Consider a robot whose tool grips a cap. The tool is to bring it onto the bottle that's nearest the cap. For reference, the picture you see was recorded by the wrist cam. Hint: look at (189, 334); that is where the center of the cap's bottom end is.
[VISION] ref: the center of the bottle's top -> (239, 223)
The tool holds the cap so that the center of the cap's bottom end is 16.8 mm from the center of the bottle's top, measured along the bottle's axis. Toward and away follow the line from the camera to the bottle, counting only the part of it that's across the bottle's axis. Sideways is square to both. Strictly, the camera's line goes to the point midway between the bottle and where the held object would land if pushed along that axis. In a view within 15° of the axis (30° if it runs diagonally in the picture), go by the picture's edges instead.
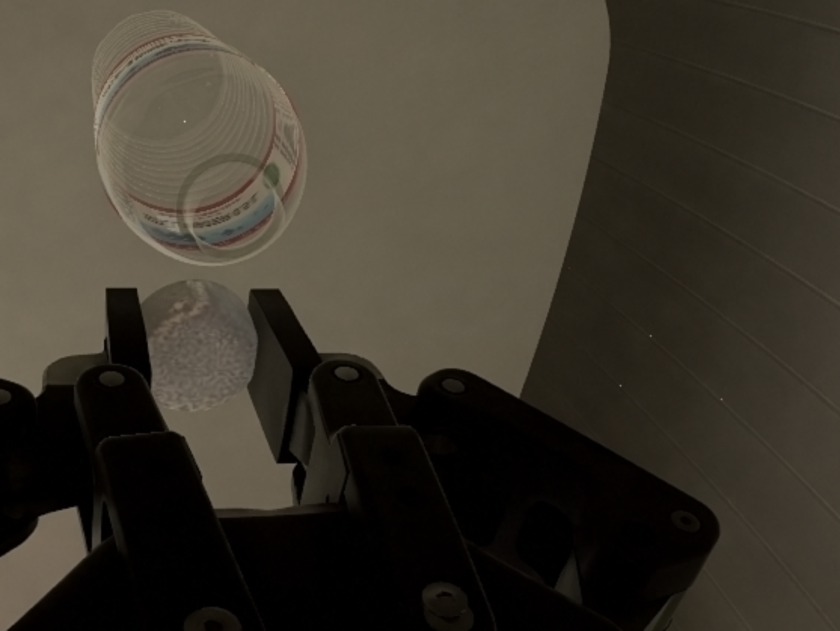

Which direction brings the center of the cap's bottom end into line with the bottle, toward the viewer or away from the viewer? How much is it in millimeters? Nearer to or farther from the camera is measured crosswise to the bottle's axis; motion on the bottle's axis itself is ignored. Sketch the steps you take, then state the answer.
Leading end at (189, 334), bottle at (239, 223)
Gap along the axis ≈ 16.8 mm
Pushed straight on, it lands at (180, 300)
Its miss has a component of 50.1 px away from the viewer
Scale that way ≈ 3.72 px/mm
Offset = 50.1 / 3.72 = 13.5 mm
Answer: 13.5 mm toward
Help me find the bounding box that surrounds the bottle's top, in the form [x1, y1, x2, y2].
[192, 178, 285, 266]
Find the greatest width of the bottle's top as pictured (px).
94
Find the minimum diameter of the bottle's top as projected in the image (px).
85
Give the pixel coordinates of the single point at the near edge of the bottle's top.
(224, 181)
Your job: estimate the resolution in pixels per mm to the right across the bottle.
4.2
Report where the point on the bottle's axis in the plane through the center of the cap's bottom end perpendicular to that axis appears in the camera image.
(255, 252)
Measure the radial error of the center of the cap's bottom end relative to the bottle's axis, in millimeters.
24.1
